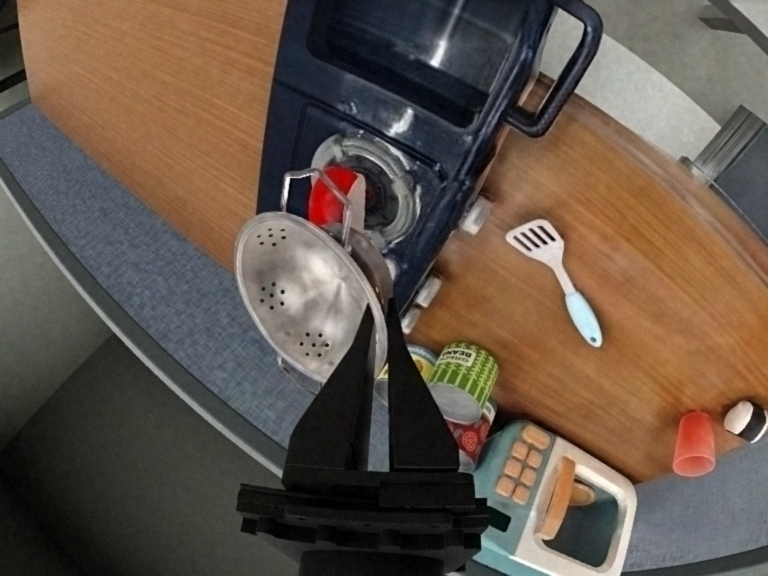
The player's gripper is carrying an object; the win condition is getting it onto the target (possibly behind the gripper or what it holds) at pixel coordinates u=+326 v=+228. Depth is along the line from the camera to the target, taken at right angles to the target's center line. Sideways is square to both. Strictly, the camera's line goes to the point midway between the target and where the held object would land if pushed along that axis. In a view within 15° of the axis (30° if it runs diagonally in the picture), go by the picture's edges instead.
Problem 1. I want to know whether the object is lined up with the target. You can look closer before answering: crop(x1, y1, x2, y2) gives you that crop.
crop(270, 170, 460, 360)
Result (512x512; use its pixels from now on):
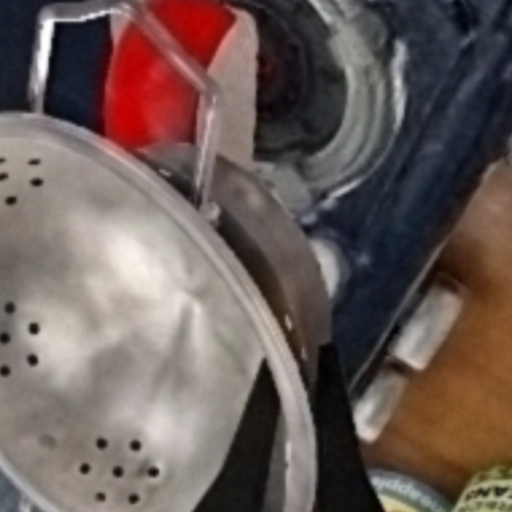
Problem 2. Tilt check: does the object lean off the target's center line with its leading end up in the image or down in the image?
Down
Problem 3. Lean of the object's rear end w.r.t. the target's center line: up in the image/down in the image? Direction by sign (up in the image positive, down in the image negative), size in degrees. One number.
8
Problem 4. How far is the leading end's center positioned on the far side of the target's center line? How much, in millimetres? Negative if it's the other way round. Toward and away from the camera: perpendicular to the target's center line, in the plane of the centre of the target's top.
-12.7
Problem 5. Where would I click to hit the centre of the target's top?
(153, 157)
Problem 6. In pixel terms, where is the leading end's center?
(206, 281)
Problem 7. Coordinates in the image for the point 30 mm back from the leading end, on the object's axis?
(110, 353)
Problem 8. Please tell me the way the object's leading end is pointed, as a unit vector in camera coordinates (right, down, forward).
[0.53, -0.47, 0.71]
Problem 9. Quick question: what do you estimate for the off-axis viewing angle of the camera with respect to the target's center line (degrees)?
50°
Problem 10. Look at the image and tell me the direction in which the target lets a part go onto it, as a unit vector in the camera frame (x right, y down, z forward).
[0.48, -0.60, 0.64]
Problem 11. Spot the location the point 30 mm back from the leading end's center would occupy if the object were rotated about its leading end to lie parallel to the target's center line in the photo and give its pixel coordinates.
(120, 374)
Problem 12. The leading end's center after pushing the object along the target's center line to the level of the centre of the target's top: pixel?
(264, 218)
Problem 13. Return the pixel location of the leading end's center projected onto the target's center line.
(89, 214)
